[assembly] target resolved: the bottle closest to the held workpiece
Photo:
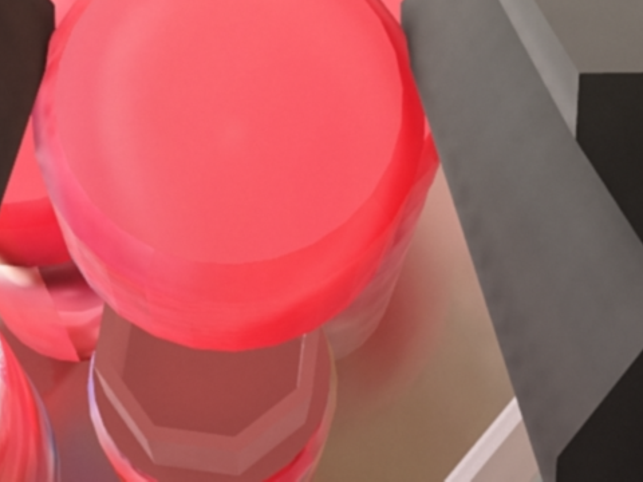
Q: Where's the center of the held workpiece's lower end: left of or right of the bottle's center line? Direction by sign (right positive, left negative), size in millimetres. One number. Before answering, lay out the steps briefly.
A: Lower end at (229, 176), bottle at (208, 334)
Gap along the axis ≈ 34.1 mm
Pushed straight on, it lands at (231, 277)
Its miss has a component of 21.6 px right
Scale that way ≈ 9.82 px/mm
Offset = 21.6 / 9.82 = 2.2 mm
=> +2.2

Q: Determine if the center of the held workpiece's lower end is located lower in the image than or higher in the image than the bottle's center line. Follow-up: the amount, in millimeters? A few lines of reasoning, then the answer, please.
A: Lower end at (229, 176), bottle at (208, 334)
Gap along the axis ≈ 34.1 mm
Pushed straight on, it lands at (231, 277)
Its miss has a component of 56.3 px up in the image
Scale that way ≈ 9.78 px/mm
Offset = 56.3 / 9.78 = 5.8 mm
=> higher, 5.8 mm
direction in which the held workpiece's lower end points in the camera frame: [-0.02, 0.43, 0.90]
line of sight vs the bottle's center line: 12 deg
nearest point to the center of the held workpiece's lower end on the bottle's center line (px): (201, 244)
